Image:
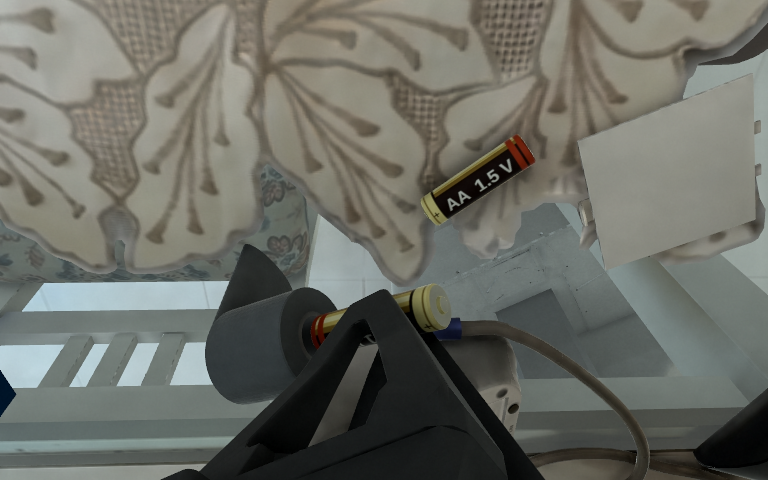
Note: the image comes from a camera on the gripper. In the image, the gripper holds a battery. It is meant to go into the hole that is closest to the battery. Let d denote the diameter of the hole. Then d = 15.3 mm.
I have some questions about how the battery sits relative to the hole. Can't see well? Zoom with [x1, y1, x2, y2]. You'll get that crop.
[250, 260, 430, 440]
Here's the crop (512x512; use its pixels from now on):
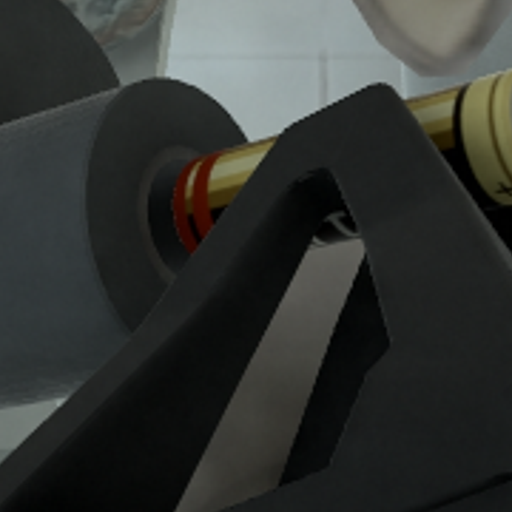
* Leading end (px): (208, 213)
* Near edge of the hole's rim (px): (149, 229)
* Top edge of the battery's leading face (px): (195, 157)
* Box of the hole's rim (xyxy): [147, 159, 227, 281]
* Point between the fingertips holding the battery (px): (391, 152)
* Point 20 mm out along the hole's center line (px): (318, 187)
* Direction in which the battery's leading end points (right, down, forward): [-0.80, 0.29, 0.52]
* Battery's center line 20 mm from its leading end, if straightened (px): (338, 180)
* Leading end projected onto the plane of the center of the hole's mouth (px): (199, 215)

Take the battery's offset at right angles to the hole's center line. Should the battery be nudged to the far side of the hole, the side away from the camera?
No

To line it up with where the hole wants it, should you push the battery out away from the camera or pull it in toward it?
Pull in

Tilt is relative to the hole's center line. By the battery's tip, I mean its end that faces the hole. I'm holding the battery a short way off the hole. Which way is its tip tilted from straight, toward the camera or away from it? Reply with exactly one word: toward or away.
away
